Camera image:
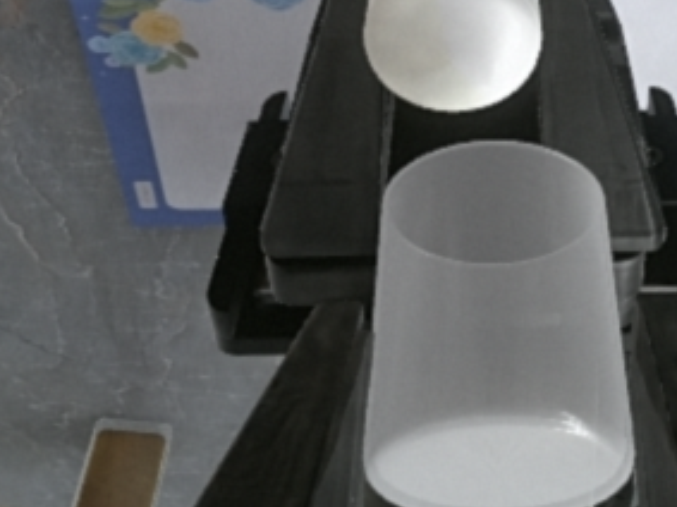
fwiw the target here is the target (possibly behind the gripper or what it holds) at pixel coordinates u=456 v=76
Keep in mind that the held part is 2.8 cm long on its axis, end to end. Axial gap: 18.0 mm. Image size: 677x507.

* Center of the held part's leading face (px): (493,207)
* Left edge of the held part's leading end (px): (382,208)
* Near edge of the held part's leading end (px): (494,139)
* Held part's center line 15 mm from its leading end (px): (496,338)
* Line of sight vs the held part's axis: 58°
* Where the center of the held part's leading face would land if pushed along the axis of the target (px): (490,84)
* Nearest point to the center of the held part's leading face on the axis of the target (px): (455,200)

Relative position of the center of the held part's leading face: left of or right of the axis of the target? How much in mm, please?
4 mm right

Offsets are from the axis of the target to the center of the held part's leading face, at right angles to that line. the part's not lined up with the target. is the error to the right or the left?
to the right

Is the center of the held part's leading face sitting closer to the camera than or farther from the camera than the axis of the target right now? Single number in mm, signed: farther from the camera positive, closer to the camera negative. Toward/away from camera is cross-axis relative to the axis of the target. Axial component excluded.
2

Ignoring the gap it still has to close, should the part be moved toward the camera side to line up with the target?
Yes
